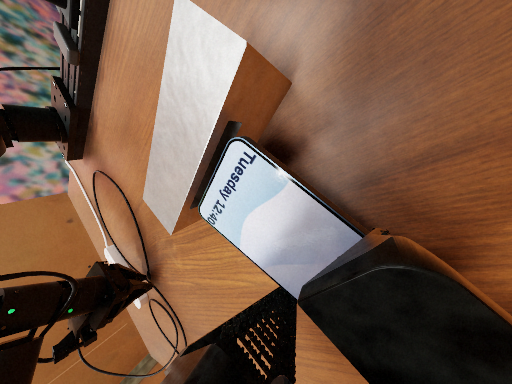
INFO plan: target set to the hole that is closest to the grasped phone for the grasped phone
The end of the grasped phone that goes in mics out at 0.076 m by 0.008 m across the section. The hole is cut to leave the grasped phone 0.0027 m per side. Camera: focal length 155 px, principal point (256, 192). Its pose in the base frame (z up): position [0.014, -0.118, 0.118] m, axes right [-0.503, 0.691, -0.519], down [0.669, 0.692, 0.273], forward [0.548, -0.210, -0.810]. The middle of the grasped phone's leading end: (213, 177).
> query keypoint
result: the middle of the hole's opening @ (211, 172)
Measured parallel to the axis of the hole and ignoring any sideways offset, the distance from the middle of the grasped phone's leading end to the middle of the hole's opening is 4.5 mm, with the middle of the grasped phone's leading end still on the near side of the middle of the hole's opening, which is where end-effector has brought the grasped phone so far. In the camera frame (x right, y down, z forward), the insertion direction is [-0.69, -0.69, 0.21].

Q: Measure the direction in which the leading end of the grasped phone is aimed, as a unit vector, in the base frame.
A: [0.01, -0.99, 0.16]
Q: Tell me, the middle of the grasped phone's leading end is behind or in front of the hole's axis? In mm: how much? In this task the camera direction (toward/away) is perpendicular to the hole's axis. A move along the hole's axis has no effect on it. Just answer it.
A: 1.9 mm in front
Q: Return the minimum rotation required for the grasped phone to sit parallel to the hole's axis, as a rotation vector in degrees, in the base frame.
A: [9, 0, -1]
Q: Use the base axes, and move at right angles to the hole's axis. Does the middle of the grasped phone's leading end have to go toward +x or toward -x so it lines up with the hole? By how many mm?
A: 0.4 mm +x
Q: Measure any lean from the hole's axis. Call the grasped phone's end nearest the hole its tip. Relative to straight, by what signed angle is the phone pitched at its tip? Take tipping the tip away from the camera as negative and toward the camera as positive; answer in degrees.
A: +6°
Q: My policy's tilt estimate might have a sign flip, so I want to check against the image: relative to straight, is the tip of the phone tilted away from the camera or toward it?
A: The tip is tilted toward the camera.
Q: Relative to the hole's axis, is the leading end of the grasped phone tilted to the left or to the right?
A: left
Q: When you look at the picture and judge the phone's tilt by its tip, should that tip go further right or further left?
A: The tip should go further right.
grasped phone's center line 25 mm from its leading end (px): (240, 199)
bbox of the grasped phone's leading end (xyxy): [196, 135, 236, 208]
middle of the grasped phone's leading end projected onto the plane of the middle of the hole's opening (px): (209, 172)
